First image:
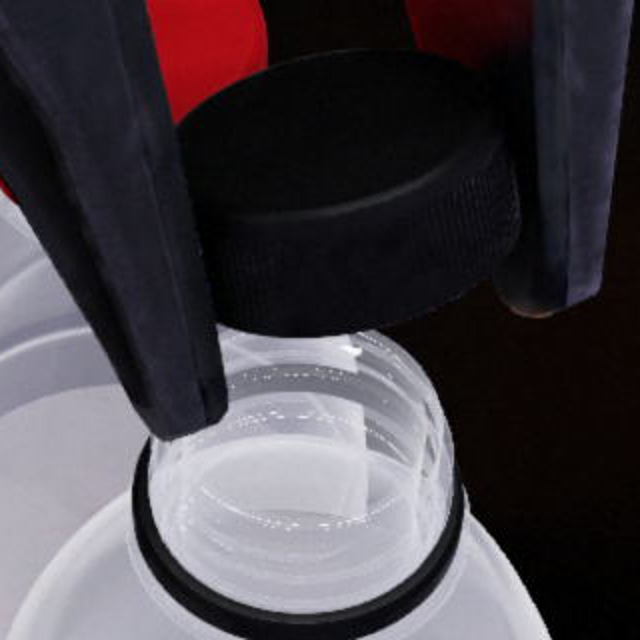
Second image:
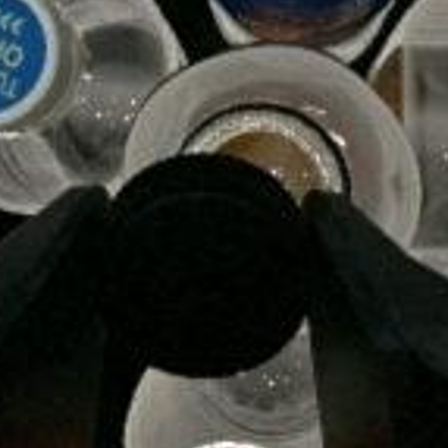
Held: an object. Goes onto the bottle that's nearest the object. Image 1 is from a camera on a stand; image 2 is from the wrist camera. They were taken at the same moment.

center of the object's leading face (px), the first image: (348, 244)
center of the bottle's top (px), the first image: (304, 418)
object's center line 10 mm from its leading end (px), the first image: (327, 142)
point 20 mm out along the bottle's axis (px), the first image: (315, 269)
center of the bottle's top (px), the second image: (254, 198)
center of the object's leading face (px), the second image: (203, 250)
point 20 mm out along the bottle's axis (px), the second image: (245, 204)
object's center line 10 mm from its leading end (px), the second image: (202, 285)
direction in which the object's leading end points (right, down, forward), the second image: [-0.03, -0.34, 0.94]
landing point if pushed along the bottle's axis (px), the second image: (213, 242)
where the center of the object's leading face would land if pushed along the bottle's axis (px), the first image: (339, 342)
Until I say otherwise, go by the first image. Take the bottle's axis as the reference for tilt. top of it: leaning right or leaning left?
left
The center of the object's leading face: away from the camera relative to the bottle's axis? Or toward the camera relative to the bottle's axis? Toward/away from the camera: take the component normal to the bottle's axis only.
away
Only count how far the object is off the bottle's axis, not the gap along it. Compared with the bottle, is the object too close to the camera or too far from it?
Too far
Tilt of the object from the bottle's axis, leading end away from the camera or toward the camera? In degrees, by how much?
toward, 18°
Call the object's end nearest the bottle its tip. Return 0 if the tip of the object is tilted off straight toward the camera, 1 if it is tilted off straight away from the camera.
0
